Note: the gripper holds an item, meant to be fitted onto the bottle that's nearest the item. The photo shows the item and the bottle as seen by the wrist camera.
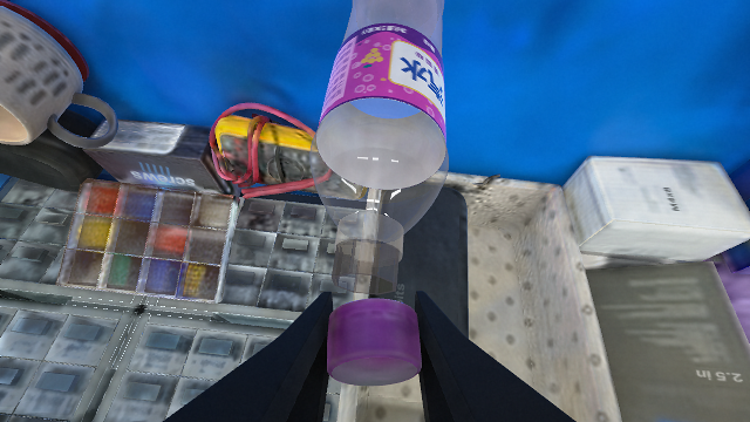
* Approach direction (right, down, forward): [0.10, -0.86, 0.51]
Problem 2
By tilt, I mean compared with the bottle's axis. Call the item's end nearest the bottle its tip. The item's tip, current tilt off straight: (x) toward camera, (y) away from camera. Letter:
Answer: y
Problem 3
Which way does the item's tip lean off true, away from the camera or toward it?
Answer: Away
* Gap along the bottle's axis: 11.9 mm
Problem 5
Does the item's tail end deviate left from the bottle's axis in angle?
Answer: No
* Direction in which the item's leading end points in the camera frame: [-0.03, -0.72, 0.69]
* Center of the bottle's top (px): (364, 284)
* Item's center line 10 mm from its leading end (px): (373, 349)
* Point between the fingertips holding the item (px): (373, 304)
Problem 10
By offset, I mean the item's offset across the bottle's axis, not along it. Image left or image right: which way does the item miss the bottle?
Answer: Image right
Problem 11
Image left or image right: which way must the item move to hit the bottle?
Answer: Image left
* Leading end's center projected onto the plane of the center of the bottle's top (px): (376, 285)
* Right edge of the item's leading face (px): (416, 319)
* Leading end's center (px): (373, 319)
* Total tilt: 15°
